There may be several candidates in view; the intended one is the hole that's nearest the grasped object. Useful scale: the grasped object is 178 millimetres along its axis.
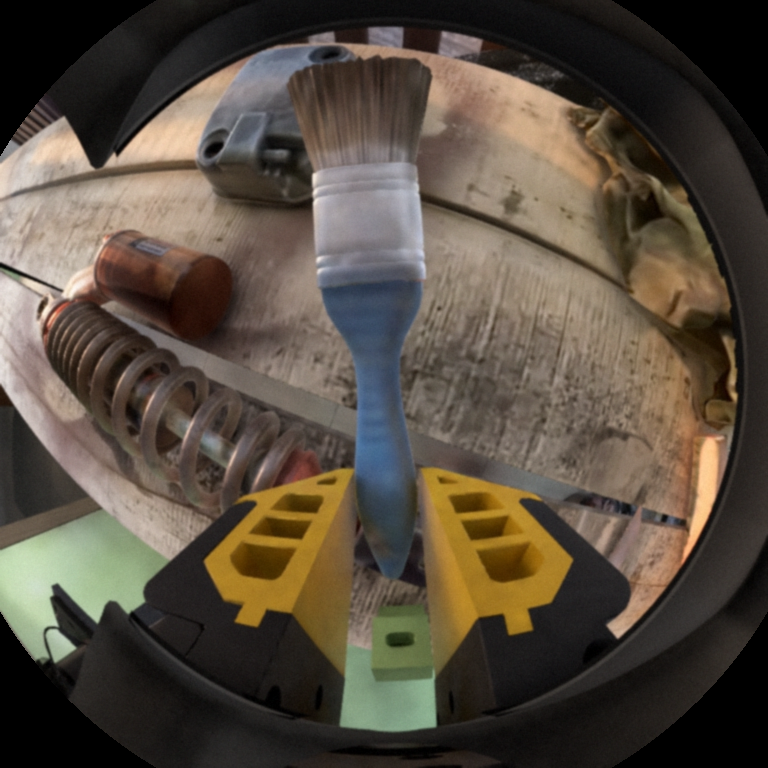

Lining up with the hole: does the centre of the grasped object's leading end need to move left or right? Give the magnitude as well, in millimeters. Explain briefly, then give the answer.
Leading end at (392, 577), hole at (400, 639)
Gap along the axis ≈ 41.7 mm
Pushed straight in, it lands at (398, 625)
Its miss has a component of 0.4 px left
Scale that way ≈ 2.16 px/mm
Offset = 0.4 / 2.16 = 0.2 mm
So: right, 0.2 mm

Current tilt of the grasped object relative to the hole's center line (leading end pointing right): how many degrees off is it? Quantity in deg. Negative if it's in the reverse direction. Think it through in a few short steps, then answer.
Leading end at (392, 577)
50 mm back along its center line: (384, 469)
If it were straight, that would be at (381, 473)
The difference has a component of 3.4 px right
At about 3.38 px/mm, that's 3.4 / 3.38 = 1.0 mm
Its back end leans asin(1.0 / 50) = 1° that way, so its leading end points left
So: -1

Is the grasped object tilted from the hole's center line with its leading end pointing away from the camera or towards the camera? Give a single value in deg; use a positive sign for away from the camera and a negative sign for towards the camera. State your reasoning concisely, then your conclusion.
If it were straight, the grasped object would be seen about 37° from end-on
It's seen about 40° from end-on
Its back end leans 40 - 37 = 3° away from the camera, so its leading end points towards the camera
So: -3

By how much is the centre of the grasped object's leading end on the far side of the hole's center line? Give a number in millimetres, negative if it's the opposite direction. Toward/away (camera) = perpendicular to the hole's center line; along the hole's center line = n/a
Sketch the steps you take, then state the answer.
Leading end at (392, 577), hole at (400, 639)
Gap along the axis ≈ 41.7 mm
Pushed straight in, it lands at (398, 625)
Its miss has a component of 13.8 px away from the camera
Scale that way ≈ 1.72 px/mm
Offset = 13.8 / 1.72 = 8.0 mm
So: 8.0
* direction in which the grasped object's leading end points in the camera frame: [0.06, 0.97, 0.24]
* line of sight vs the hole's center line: 26°
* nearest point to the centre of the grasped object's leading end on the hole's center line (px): (395, 593)
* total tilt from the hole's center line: 3°
